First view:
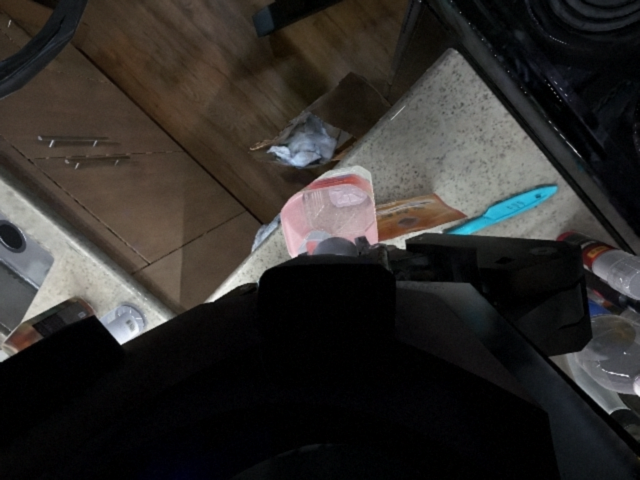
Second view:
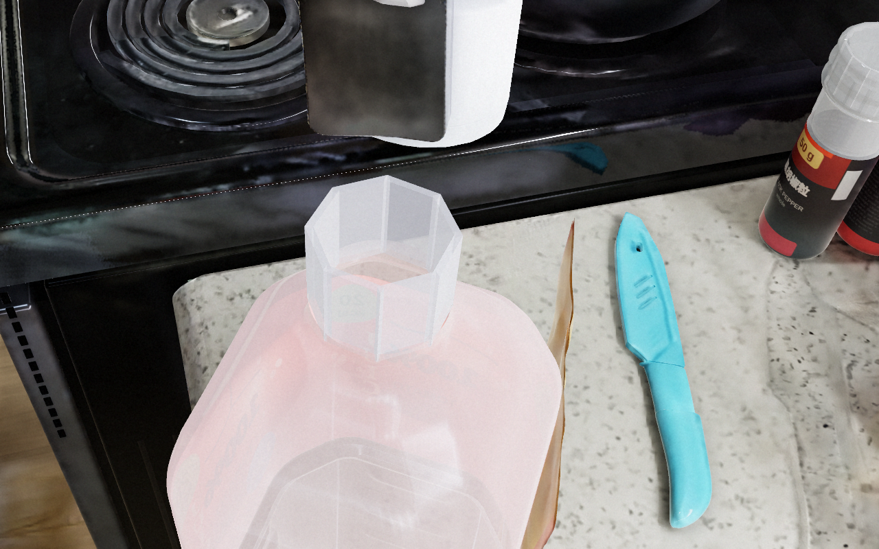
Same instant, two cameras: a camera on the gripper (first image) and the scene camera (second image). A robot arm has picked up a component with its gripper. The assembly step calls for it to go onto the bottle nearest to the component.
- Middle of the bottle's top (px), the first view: (315, 255)
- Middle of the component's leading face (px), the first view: (335, 260)
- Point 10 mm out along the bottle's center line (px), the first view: (312, 261)
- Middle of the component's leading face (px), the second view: (412, 92)
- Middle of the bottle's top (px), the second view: (384, 231)
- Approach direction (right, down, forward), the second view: [-0.08, 0.64, 0.77]
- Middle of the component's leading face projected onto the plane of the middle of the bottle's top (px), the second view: (407, 163)
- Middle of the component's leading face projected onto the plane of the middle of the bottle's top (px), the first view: (338, 250)
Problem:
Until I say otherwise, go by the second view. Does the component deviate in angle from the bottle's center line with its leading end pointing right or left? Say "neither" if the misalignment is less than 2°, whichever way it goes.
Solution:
Left
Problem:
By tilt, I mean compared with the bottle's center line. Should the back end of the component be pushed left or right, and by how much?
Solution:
Left, 4°
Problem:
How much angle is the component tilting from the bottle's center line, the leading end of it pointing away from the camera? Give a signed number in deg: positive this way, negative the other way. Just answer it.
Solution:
-8
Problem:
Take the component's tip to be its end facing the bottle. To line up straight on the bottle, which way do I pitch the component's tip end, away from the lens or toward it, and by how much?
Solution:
Away from the lens, 8°
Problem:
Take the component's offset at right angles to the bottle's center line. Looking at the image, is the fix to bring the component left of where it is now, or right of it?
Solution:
The fix is to bring it left.
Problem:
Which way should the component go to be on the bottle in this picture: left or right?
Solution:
left
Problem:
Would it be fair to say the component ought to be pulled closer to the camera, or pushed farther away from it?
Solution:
pulled
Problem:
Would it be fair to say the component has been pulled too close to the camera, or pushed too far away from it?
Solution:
pushed
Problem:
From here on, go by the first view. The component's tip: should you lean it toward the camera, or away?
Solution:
toward
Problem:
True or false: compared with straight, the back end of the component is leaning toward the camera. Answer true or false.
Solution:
true
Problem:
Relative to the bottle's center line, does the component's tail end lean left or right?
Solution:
Right
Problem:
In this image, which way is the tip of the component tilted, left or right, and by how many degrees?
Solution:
Left, 9 degrees
